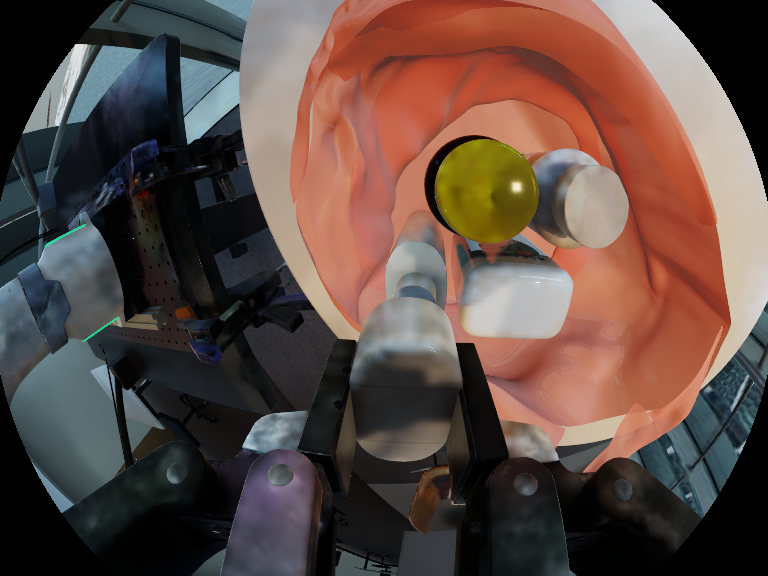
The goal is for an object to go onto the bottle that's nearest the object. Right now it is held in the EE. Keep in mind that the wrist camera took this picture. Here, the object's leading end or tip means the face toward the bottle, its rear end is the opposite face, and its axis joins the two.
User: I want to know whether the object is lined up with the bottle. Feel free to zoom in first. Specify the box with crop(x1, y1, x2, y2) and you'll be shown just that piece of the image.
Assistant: crop(310, 220, 530, 440)
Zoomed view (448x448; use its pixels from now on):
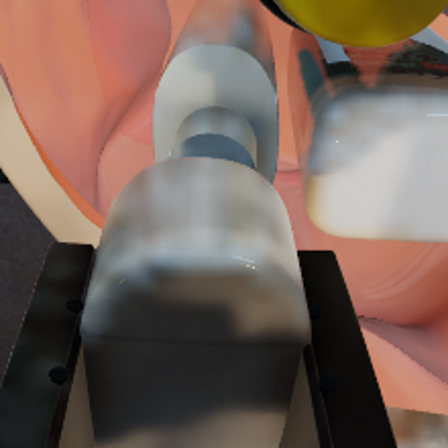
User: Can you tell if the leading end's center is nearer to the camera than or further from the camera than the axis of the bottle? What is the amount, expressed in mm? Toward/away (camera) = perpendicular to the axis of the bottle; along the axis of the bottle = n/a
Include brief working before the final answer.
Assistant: Leading end at (193, 295), bottle at (210, 174)
Gap along the axis ≈ 34.4 mm
Pushed straight on, it lands at (210, 182)
Its miss has a component of 7.3 px further from the camera
Scale that way ≈ 4.39 px/mm
Offset = 7.3 / 4.39 = 1.7 mm
Answer: 1.7 mm further
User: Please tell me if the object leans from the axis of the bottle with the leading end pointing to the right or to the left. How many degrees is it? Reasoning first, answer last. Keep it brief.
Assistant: Leading end at (193, 295)
20 mm back along its center line: (190, 399)
If it were straight, that would be at (175, 401)
The difference has a component of 14.7 px to the right
At about 8.36 px/mm, that's 14.7 / 8.36 = 1.8 mm
Its rear end leans asin(1.8 / 20) = 5° that way, so its leading end points to the left
Answer: 5 degrees left
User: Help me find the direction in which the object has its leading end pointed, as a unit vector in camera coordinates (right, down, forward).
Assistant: [0.07, -0.40, 0.91]
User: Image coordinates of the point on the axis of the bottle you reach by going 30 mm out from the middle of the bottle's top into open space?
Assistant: (196, 268)
